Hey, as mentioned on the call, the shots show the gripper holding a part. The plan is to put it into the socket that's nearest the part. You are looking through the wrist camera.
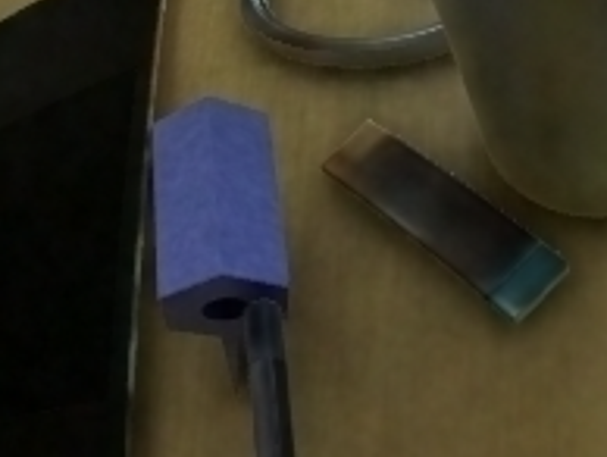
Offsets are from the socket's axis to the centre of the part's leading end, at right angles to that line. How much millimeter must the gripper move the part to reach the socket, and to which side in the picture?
8.7 mm to the left

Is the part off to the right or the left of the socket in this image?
The right

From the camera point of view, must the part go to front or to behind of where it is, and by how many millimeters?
To behind, 2.7 mm

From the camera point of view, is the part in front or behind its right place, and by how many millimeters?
In front, 2.7 mm

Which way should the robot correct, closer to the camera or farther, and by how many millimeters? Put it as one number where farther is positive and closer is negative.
+2.7 mm
